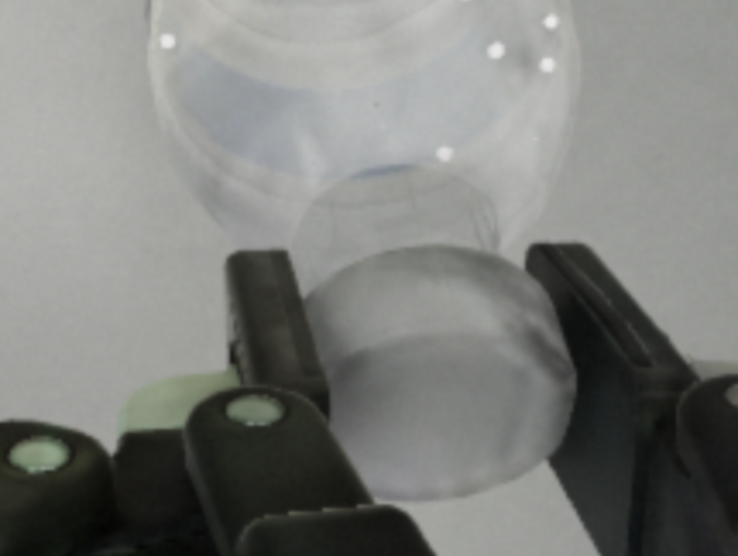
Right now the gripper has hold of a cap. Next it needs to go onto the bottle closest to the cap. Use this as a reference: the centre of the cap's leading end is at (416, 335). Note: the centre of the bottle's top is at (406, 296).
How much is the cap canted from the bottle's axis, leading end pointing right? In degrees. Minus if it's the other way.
-1

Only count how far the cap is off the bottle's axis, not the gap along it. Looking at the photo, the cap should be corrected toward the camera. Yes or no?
No

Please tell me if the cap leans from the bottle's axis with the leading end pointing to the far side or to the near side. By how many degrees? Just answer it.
7° to the near side
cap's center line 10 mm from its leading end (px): (432, 407)
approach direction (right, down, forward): [0.06, -0.55, 0.83]
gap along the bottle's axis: 9.1 mm
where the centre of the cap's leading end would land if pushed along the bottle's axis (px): (405, 282)
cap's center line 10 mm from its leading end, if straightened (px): (429, 399)
